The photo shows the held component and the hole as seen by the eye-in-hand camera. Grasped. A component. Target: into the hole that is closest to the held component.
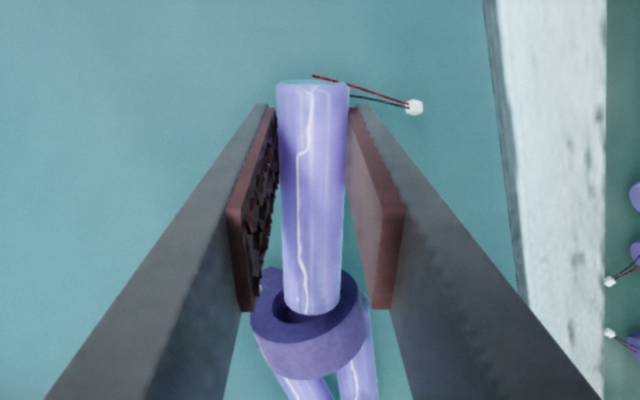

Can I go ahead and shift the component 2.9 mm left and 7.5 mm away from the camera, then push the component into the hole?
No. Swing the component's rear end 14° left and 4° away from the camera, pivoting on its leading end. Then make that move, and slide it straight in.
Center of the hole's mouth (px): (303, 298)
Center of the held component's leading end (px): (311, 298)
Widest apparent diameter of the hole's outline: 66 px
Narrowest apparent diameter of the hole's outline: 41 px
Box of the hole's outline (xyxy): [271, 277, 334, 323]
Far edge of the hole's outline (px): (297, 280)
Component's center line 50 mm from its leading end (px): (312, 149)
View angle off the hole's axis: 52°
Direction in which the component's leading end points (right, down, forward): [-0.02, 0.92, 0.40]
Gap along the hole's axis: 4.9 mm
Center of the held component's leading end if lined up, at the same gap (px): (299, 287)
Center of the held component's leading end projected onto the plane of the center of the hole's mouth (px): (315, 309)
